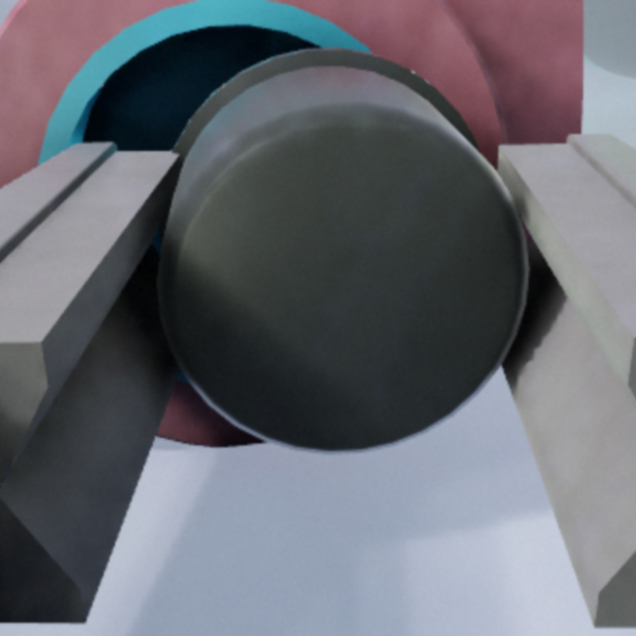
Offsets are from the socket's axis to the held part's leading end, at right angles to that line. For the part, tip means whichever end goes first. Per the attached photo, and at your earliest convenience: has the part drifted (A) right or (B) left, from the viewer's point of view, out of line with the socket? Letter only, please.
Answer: A
